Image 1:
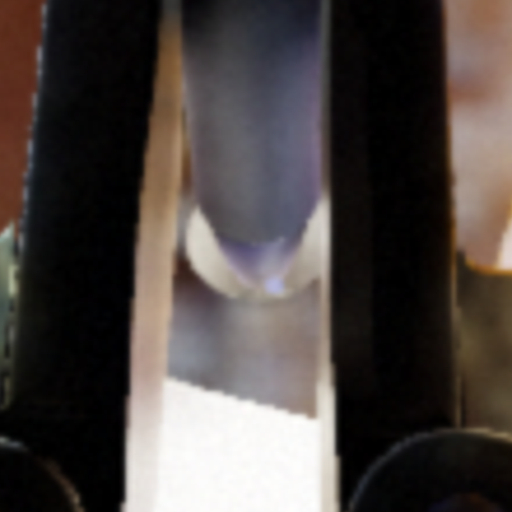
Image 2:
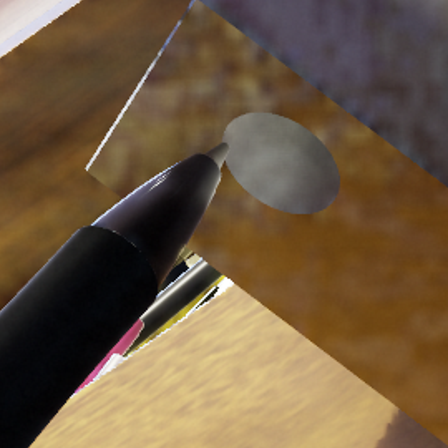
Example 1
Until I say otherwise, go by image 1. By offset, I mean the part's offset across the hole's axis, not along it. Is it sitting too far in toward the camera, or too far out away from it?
Too far in toward the camera
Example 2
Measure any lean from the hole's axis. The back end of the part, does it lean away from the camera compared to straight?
No
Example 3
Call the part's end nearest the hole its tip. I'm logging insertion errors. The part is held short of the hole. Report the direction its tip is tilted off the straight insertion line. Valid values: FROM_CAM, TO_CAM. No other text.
FROM_CAM
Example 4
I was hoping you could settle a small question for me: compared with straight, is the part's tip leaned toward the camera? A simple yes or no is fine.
No
